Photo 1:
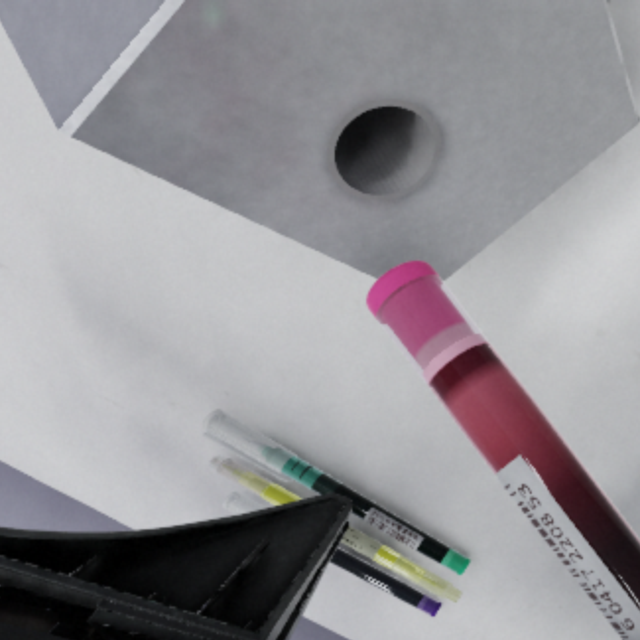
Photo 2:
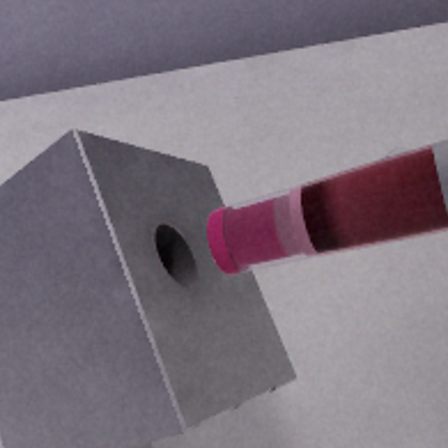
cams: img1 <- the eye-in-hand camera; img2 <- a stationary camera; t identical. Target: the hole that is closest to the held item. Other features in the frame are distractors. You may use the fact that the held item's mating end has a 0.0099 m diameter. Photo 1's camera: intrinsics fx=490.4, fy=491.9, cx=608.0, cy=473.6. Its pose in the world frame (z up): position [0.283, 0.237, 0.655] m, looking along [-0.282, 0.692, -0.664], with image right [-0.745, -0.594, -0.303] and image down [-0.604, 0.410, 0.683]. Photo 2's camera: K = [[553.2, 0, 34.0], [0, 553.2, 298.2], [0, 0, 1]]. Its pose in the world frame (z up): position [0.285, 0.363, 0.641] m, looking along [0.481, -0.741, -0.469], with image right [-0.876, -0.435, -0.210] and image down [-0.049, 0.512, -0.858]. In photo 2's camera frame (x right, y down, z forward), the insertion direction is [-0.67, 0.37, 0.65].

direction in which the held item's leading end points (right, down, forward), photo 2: [-0.76, 0.18, 0.63]
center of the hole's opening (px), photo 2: (176, 255)
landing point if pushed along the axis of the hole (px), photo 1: (356, 212)
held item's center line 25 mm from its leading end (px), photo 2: (422, 192)
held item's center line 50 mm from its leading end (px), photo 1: (627, 583)
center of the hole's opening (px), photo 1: (387, 154)
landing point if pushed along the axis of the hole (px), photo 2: (157, 273)
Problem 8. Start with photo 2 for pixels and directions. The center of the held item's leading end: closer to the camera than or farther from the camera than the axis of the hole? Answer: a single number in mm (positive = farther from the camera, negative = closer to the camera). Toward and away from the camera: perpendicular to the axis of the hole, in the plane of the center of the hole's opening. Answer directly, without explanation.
-9
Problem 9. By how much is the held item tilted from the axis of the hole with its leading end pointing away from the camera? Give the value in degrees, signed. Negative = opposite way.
-1
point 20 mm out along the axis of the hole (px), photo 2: (288, 199)
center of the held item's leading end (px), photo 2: (218, 243)
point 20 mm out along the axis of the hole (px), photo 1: (468, 293)
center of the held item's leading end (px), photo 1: (397, 283)
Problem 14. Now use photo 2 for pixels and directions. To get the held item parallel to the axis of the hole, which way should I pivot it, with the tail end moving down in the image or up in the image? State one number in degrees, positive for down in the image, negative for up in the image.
-12
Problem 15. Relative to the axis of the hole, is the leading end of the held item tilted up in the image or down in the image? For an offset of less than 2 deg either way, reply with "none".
up
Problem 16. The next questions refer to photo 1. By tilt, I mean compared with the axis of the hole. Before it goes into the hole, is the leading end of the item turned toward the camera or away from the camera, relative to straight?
toward
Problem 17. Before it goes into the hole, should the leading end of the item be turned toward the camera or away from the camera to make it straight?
away
